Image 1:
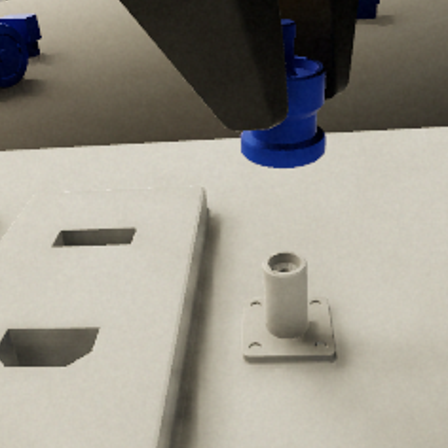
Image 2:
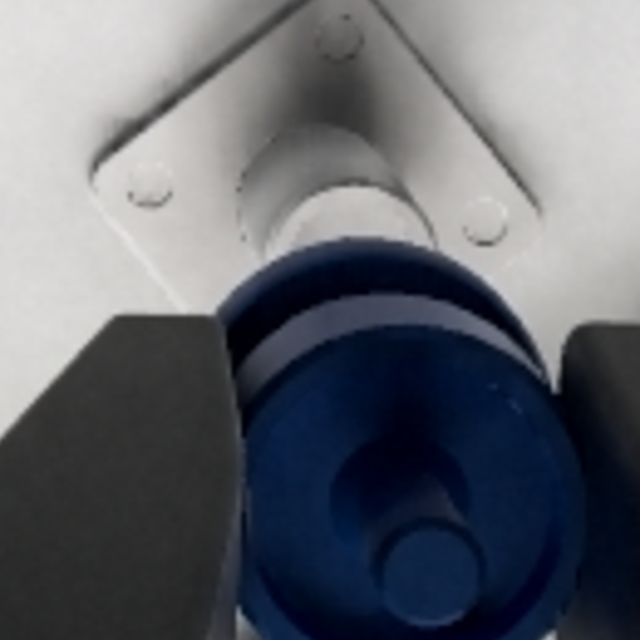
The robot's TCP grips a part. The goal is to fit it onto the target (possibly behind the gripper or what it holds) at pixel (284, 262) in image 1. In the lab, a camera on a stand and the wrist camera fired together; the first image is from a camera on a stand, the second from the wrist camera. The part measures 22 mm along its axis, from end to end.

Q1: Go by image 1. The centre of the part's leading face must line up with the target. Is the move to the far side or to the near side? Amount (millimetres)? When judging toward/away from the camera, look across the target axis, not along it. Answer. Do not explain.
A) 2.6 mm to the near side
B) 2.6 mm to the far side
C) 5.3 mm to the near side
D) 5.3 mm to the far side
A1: A
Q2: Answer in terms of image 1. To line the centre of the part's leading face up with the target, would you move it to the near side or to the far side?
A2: Near side
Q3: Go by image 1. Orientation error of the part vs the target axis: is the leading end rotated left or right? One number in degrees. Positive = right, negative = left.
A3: -2
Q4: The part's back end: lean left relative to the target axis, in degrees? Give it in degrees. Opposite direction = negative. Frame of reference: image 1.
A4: -2
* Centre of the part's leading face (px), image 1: (282, 151)
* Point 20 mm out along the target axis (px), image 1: (281, 166)
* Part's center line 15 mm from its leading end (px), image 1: (283, 66)
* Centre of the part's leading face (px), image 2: (361, 415)
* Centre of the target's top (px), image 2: (353, 266)
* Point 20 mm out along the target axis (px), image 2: (413, 373)
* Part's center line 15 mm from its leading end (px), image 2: (405, 516)
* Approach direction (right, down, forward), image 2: [0.01, -0.14, 0.99]
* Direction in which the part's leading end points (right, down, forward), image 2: [0.04, -0.11, 0.99]
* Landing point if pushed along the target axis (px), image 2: (304, 293)
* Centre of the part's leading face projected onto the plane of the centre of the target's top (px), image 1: (286, 254)
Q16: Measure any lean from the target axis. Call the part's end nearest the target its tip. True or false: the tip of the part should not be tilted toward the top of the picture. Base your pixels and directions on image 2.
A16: False
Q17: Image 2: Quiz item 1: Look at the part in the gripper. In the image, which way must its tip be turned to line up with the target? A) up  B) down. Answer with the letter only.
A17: A
